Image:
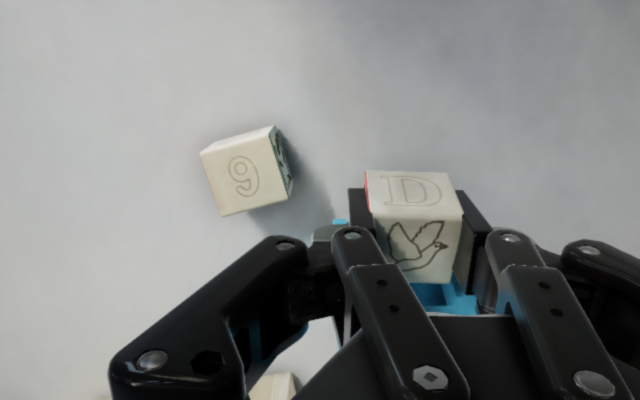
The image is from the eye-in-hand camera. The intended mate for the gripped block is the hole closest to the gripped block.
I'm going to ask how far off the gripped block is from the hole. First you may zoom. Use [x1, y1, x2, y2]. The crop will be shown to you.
[300, 170, 490, 360]
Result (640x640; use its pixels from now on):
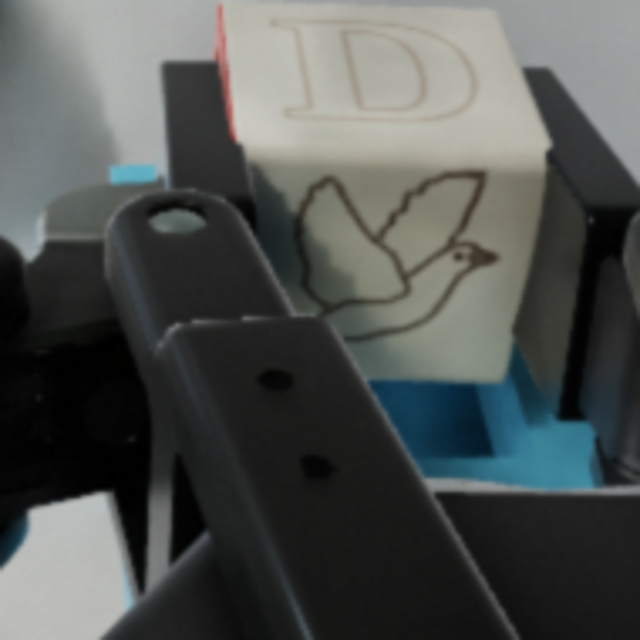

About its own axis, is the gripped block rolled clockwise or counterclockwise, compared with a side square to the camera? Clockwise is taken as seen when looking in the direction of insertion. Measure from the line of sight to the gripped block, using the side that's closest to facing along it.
counterclockwise

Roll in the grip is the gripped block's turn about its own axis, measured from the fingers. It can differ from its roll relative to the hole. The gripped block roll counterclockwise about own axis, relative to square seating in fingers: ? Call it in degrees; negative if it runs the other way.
-1

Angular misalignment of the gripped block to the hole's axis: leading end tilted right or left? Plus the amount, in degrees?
left, 1 deg

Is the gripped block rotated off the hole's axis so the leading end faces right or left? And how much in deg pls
left, 1 deg

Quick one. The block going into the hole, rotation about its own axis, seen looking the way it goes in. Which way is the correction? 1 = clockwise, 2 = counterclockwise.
2

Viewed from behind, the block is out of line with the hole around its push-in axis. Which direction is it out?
Clockwise

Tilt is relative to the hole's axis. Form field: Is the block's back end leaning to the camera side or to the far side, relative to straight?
The back end leans 8° to the far side.

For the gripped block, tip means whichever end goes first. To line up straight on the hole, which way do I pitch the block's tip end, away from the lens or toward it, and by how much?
Away from the lens, 8°
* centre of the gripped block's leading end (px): (341, 295)
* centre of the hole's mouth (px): (363, 350)
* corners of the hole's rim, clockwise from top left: (212, 258), (472, 248), (535, 455), (238, 466)
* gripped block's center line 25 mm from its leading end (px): (369, 108)
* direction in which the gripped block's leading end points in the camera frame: [-0.02, 0.84, 0.54]

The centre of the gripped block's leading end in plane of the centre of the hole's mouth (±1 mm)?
no
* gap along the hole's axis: 8.5 mm
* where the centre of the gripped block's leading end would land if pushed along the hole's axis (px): (335, 345)
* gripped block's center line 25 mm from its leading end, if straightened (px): (361, 128)
